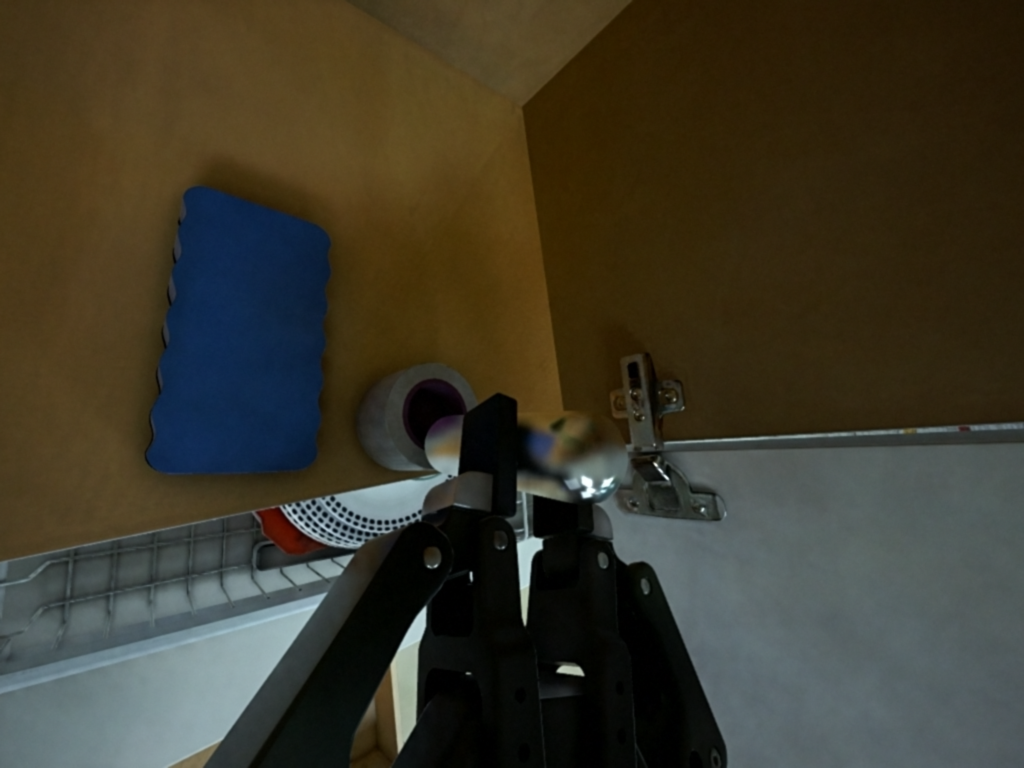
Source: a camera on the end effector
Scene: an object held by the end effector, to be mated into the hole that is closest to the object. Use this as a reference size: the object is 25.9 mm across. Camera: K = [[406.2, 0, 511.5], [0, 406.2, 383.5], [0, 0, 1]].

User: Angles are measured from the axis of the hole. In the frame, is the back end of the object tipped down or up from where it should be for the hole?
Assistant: down
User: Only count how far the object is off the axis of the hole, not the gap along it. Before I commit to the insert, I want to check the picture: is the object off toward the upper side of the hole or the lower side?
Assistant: It's off toward the lower side in the picture.
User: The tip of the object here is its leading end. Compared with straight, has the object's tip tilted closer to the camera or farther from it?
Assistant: Farther from the camera.
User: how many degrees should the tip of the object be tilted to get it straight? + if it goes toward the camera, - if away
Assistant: +8°
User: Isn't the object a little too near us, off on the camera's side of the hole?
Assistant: Yes
